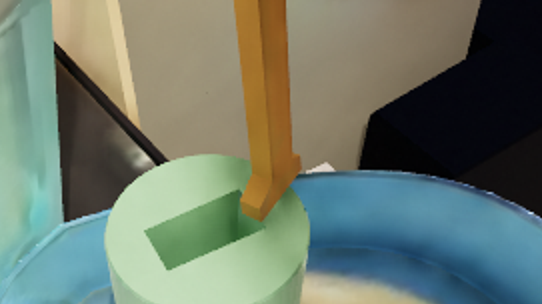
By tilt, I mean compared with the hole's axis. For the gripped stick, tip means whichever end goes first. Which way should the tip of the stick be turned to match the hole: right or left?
Left
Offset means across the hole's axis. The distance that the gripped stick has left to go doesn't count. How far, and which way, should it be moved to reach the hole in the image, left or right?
8.8 mm left
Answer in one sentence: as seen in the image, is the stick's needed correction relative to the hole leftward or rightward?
Its needed correction is leftward.
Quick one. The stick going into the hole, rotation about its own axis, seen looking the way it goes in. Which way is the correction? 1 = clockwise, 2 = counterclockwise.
1
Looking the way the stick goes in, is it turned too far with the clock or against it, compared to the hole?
Against it
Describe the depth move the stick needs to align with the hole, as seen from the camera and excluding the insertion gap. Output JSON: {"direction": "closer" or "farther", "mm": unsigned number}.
{"direction": "closer", "mm": 4.5}
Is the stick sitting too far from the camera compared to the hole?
Yes
